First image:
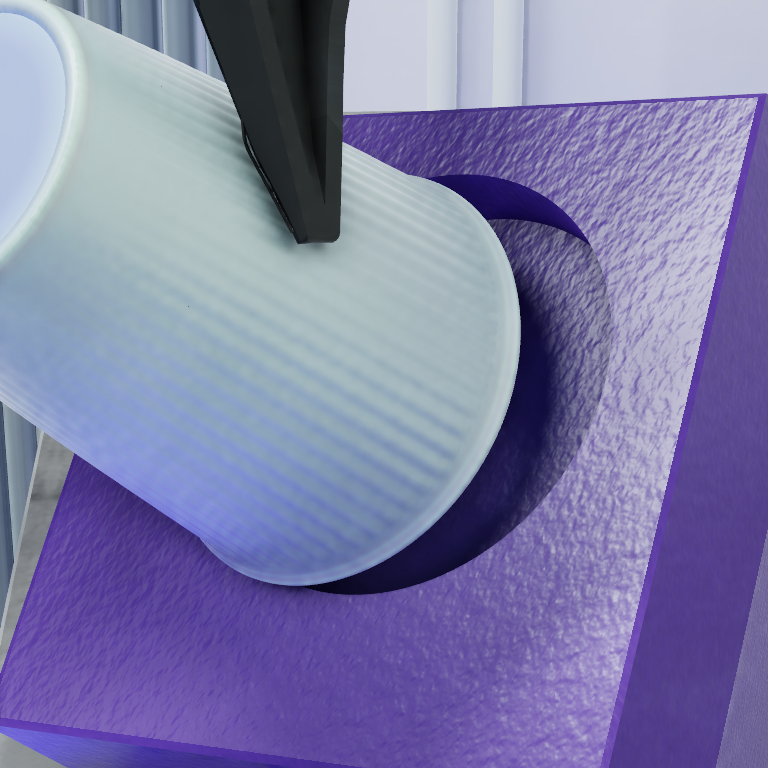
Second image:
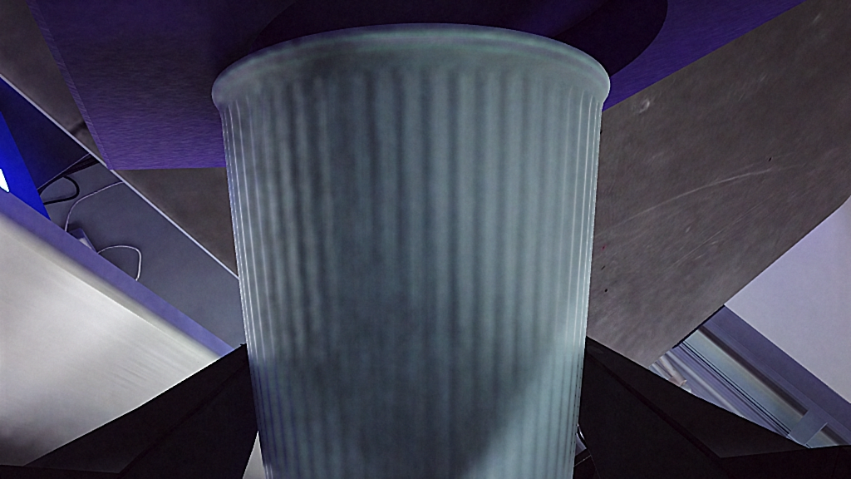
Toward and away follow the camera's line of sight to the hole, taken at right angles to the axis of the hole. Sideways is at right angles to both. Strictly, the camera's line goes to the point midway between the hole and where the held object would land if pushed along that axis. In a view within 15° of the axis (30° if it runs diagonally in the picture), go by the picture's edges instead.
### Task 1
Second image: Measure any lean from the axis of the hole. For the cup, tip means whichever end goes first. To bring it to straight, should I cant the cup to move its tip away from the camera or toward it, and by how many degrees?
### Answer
Tip away from the camera, 3°
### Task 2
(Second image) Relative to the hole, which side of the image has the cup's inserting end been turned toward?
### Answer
Right
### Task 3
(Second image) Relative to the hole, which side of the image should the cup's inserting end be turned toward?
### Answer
Left
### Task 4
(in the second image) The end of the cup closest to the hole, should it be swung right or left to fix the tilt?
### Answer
It should be swung left.
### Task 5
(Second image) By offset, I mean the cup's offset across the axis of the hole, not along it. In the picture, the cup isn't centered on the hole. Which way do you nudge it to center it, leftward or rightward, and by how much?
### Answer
Rightward, 10 mm
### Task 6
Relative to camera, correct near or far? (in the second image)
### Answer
Far
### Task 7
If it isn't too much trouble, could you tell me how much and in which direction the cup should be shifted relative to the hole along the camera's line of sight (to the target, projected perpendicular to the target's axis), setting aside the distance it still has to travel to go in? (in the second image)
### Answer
1 mm away from the camera
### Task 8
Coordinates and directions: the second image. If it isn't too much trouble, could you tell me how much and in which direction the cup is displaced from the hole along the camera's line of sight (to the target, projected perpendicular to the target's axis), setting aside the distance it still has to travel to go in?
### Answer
1 mm toward the camera
